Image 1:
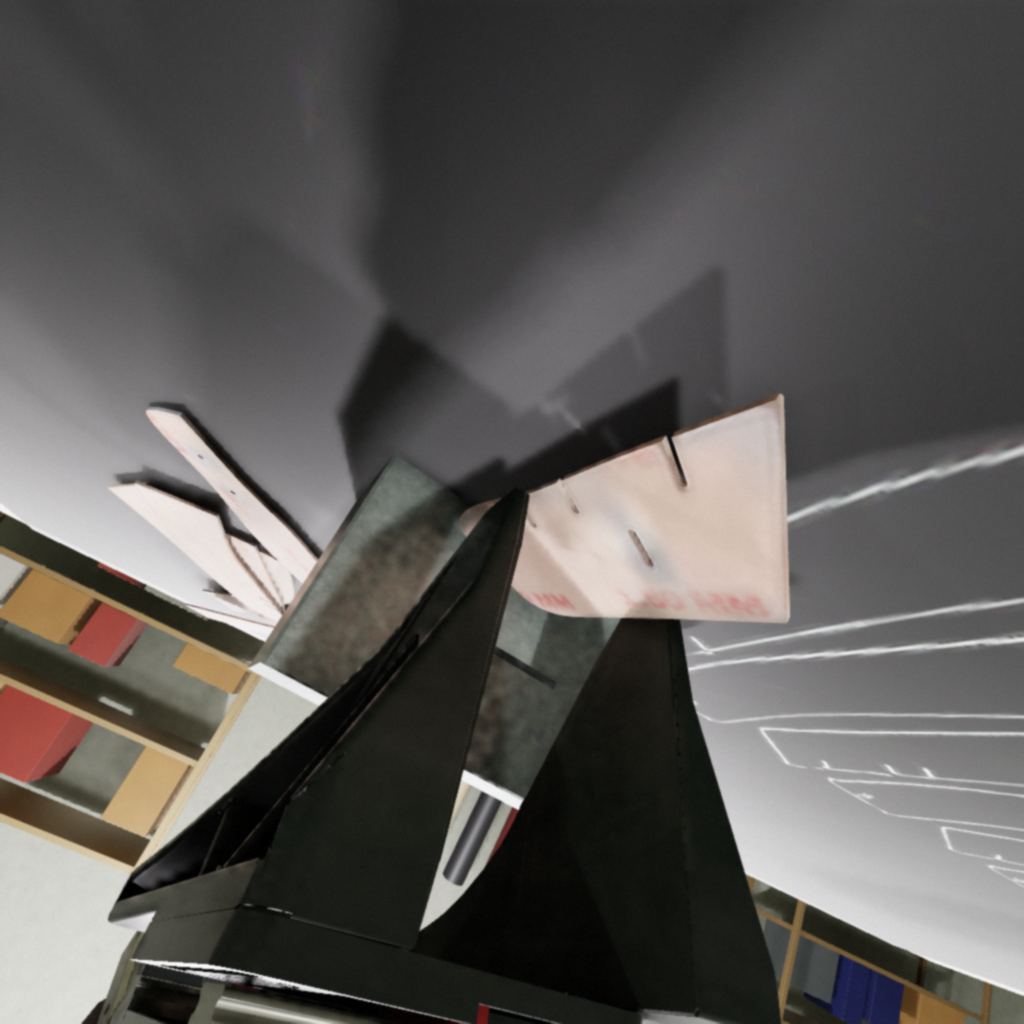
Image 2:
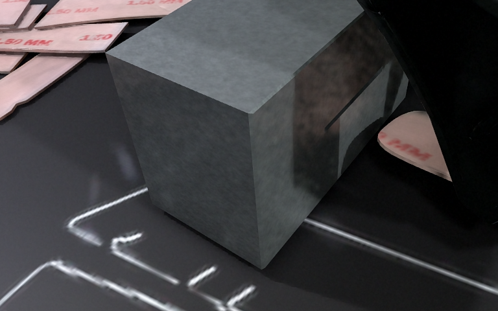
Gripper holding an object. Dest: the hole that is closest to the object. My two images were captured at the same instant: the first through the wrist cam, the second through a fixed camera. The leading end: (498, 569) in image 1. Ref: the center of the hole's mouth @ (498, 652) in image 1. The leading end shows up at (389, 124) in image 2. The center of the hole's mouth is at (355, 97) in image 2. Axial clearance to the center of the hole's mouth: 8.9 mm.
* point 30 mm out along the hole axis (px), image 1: (548, 645)
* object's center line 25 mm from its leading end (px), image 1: (540, 559)
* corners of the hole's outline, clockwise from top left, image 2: (382, 66), (381, 71), (324, 133), (324, 128)
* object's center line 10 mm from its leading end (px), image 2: (414, 132)
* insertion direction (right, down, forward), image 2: [-0.80, -0.38, 0.47]
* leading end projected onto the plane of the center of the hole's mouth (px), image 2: (368, 116)
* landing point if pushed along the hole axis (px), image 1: (485, 574)
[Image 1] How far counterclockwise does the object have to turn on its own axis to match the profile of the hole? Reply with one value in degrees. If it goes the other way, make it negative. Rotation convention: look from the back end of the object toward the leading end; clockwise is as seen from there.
12
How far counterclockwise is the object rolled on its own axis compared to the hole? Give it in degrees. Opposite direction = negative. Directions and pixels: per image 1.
-12
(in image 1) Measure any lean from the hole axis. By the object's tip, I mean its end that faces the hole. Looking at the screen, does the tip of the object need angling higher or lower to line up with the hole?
Lower
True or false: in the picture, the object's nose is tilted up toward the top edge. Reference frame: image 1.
True
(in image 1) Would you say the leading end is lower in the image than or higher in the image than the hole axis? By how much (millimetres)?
23.0 mm higher
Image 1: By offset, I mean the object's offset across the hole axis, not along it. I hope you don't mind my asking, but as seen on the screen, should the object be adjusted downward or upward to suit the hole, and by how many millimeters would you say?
Downward, 23.0 mm
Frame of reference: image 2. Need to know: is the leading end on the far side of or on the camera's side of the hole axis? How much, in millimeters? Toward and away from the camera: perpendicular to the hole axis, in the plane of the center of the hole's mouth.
22.6 mm to the far side
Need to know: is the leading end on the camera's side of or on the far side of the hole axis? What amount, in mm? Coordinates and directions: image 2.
22.6 mm to the far side
